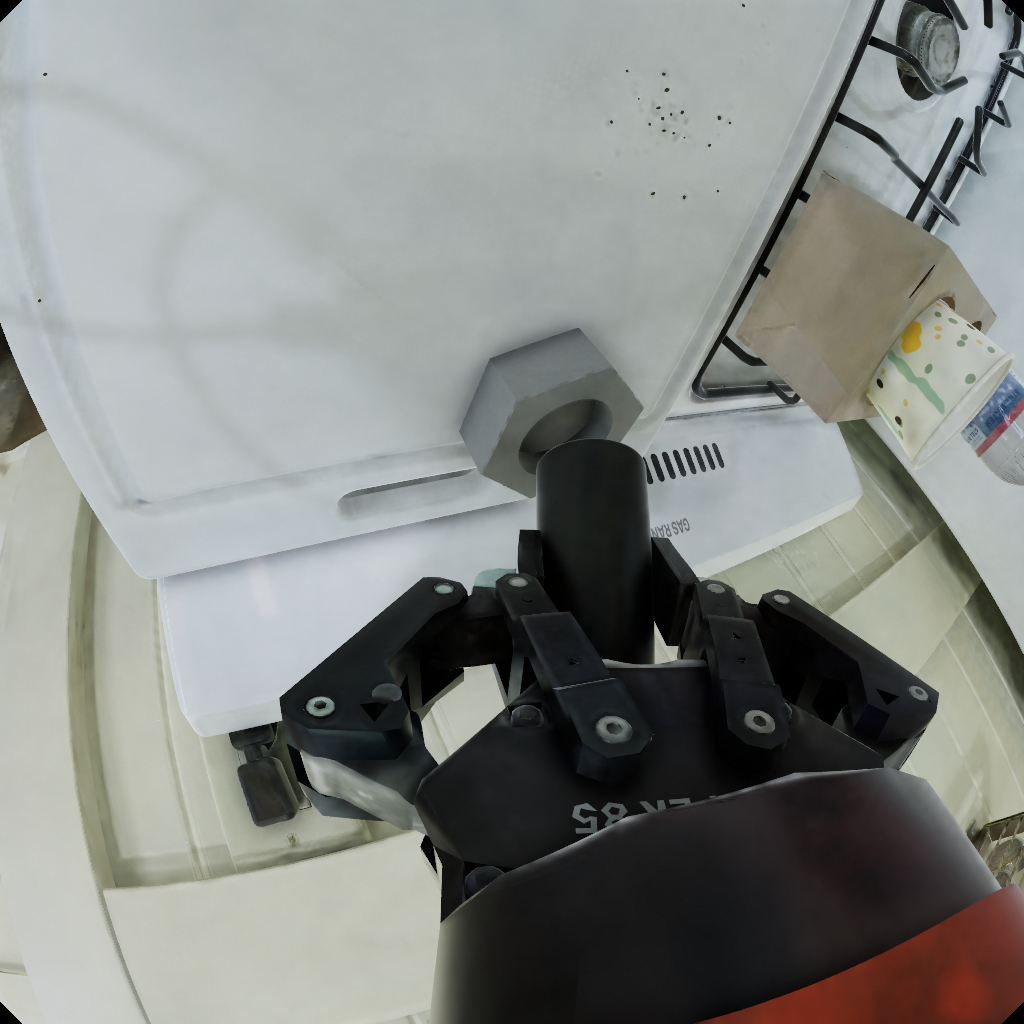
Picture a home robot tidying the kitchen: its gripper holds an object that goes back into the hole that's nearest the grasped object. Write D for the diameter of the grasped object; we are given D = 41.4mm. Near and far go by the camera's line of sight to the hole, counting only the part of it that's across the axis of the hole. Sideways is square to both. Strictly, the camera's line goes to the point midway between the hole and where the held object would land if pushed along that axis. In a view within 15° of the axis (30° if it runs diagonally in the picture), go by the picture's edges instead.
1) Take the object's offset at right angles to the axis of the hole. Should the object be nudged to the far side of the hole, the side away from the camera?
Yes

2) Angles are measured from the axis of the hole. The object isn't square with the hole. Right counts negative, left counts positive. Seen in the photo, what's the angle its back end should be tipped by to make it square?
-26°

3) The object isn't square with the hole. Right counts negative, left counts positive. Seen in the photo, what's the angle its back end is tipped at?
26°
